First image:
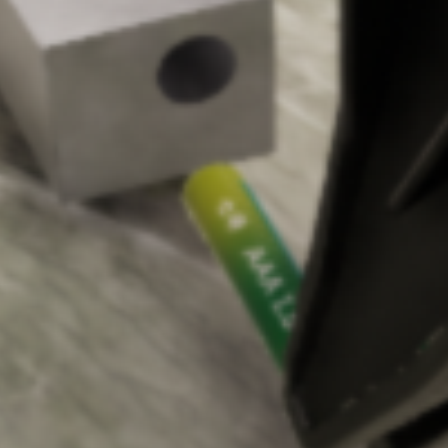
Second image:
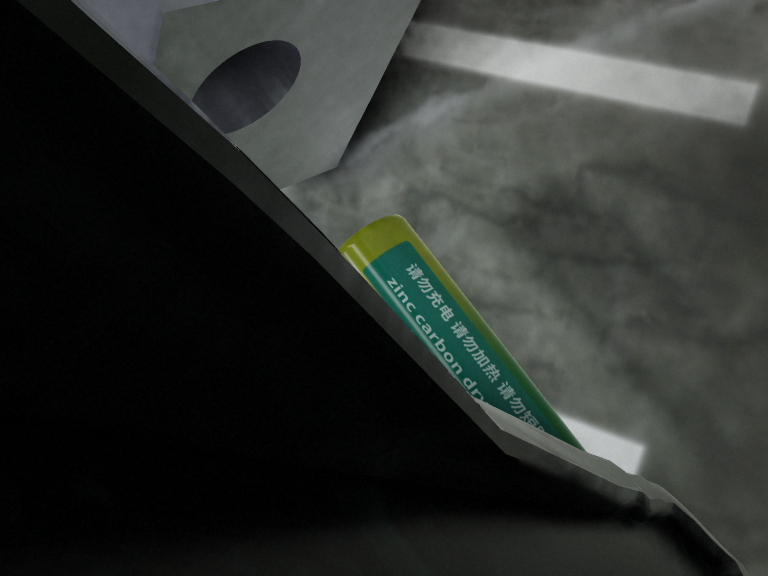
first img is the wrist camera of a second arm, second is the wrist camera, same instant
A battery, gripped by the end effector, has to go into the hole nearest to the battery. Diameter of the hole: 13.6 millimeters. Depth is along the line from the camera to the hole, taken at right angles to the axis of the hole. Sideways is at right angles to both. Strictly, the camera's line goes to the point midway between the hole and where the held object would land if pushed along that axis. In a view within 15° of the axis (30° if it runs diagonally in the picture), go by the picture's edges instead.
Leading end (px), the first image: (211, 187)
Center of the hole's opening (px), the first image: (196, 70)
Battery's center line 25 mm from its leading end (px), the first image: (286, 314)
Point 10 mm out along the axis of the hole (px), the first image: (225, 114)
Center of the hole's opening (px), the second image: (246, 90)
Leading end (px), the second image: (363, 242)
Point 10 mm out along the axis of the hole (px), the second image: (299, 161)
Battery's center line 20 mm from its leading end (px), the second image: (475, 390)
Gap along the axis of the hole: 18.5 mm
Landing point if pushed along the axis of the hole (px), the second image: (270, 117)
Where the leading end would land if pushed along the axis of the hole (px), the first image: (161, 102)
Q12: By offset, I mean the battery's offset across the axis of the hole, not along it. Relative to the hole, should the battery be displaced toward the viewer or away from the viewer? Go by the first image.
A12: Toward the viewer
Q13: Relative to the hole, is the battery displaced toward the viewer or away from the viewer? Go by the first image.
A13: Away from the viewer
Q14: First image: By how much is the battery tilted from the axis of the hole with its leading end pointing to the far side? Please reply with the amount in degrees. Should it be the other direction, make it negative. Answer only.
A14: 0
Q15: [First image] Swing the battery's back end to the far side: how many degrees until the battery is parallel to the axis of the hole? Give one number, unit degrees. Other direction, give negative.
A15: 0
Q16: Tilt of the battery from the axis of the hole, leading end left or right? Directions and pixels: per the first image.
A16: Left
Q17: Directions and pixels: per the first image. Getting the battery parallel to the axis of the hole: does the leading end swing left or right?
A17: Right
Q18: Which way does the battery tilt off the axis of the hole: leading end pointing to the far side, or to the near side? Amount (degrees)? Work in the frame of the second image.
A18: Far side, 2 degrees
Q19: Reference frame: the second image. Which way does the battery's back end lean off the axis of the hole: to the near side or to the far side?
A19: Near side
